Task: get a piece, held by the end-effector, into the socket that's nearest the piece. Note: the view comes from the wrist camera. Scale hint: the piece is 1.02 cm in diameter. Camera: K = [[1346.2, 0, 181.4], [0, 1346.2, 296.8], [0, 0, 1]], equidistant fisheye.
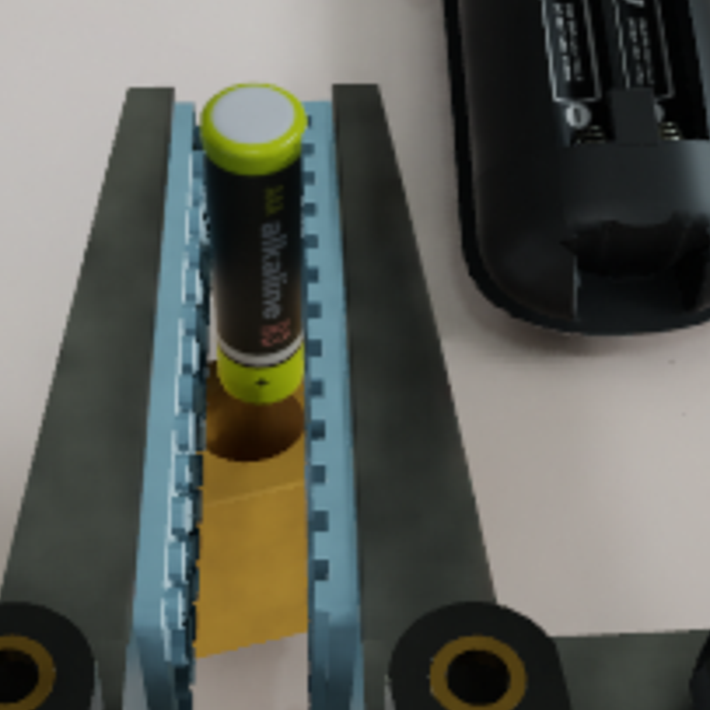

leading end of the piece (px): [261, 376]
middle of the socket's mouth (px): [249, 421]
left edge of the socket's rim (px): [193, 424]
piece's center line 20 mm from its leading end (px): [258, 272]
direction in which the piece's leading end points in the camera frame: [0.06, 0.61, 0.79]
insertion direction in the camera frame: [0.08, 0.77, 0.64]
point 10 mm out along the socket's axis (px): [245, 359]
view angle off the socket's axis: 45°
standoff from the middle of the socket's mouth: 1.0 mm
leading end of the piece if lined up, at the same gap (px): [248, 415]
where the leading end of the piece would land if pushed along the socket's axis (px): [261, 382]

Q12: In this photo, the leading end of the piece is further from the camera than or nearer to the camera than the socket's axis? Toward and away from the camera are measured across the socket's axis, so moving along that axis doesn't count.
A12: further

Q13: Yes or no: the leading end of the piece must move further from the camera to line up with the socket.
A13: no

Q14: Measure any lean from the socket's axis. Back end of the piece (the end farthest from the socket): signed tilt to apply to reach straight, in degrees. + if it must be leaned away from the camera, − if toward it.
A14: 12°

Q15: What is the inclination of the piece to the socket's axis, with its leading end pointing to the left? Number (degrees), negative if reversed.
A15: 1
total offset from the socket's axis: 6.8 mm
